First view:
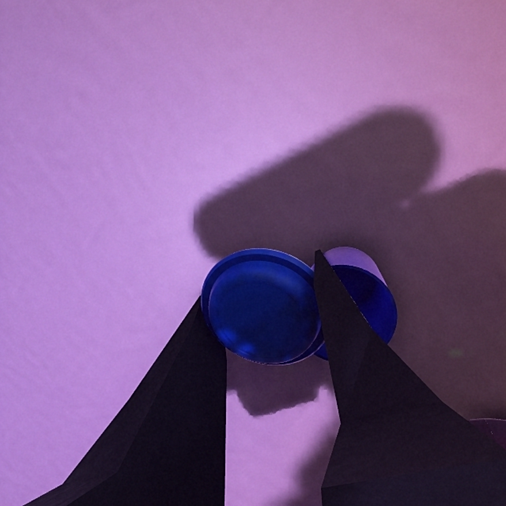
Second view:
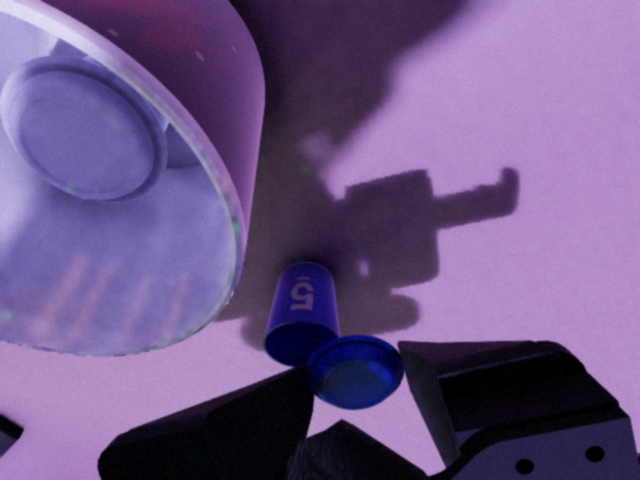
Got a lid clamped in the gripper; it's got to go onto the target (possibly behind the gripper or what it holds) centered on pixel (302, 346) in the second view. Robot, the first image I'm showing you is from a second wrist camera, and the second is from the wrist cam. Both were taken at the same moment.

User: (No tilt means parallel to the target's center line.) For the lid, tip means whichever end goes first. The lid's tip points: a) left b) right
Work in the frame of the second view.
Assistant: a

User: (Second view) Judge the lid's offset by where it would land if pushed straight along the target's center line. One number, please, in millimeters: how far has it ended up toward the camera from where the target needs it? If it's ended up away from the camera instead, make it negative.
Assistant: -6.5 mm

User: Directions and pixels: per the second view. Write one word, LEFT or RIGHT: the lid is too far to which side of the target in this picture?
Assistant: RIGHT

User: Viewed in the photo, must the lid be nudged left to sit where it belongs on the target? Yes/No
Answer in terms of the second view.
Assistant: Yes

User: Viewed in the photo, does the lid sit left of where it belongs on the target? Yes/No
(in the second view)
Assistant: No

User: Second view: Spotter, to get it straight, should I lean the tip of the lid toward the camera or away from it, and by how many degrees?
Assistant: Toward the camera, 11°
